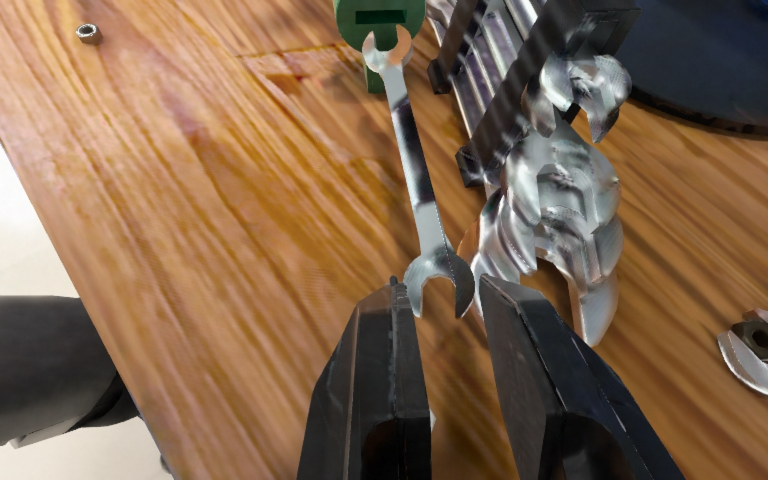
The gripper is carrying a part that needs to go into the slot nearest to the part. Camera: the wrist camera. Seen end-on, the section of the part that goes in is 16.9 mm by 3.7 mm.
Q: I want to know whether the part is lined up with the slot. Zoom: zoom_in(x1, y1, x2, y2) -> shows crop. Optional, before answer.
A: zoom_in(280, 0, 510, 230)
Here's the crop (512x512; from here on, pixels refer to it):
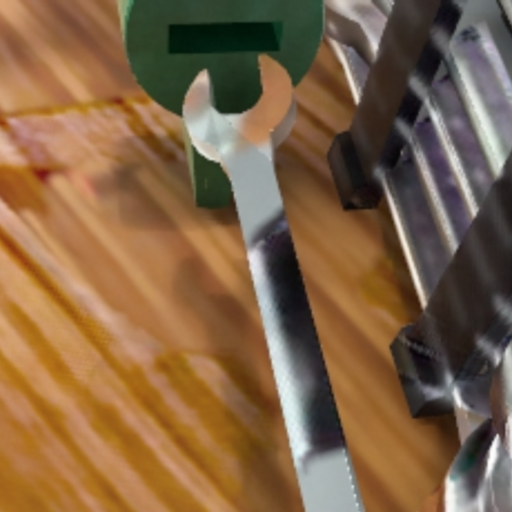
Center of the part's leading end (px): [232, 70]
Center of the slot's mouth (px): [225, 37]
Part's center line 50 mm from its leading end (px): [293, 345]
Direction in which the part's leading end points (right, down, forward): [-0.17, -0.92, 0.35]
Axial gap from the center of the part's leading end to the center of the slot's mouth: 0.79 cm
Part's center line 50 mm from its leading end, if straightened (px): [290, 324]
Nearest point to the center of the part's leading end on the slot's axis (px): [233, 70]
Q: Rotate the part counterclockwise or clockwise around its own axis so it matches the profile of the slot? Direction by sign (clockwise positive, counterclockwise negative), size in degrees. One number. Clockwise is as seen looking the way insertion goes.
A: 18
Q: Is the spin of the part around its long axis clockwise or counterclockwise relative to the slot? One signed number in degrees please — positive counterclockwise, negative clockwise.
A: 18
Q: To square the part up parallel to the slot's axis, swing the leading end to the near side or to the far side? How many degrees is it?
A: Far side, 6 degrees
